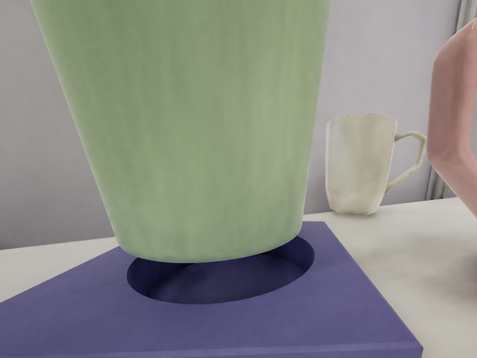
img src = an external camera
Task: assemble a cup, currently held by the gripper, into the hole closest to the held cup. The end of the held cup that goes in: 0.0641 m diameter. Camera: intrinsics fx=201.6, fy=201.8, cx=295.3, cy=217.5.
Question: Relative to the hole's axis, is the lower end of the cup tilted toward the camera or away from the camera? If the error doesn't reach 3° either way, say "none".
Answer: none

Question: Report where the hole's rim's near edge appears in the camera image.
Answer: (238, 300)

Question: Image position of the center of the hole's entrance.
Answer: (232, 250)

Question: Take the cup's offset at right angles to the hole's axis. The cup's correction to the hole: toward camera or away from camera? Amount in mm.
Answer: Away from camera, 2.3 mm.

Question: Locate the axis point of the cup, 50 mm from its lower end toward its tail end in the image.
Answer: (212, 84)

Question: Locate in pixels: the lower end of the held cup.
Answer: (222, 230)

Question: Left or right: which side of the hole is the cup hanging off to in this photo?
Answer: left

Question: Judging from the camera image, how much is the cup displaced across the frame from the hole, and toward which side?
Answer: 3.4 mm toward the left

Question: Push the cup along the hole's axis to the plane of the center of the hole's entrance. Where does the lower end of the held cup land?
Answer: (223, 253)
